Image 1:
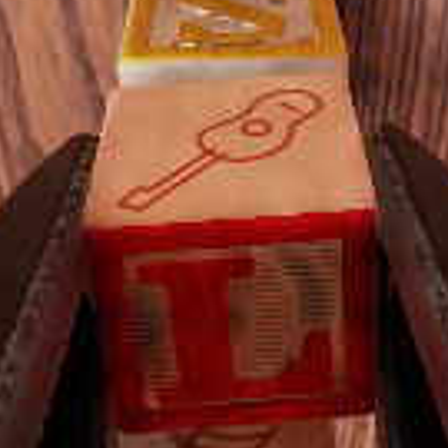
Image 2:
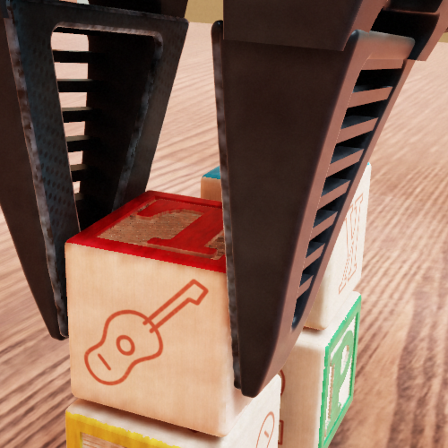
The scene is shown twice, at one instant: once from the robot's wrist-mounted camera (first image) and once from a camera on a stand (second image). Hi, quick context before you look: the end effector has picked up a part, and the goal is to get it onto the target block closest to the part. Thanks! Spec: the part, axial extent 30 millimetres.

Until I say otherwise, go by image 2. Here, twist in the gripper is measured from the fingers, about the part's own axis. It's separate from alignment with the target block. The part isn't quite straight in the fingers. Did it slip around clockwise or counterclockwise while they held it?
It slipped around counterclockwise, 2 degrees.
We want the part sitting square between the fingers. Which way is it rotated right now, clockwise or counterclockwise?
Right now it's rotated counterclockwise, by 2°.
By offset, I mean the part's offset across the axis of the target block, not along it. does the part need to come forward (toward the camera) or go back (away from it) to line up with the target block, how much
forward, 1.3 mm
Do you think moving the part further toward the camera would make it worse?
No
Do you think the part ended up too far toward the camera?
No
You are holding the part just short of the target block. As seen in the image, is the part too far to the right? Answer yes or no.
Yes
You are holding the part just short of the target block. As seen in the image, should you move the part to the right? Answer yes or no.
No
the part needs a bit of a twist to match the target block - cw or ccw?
cw
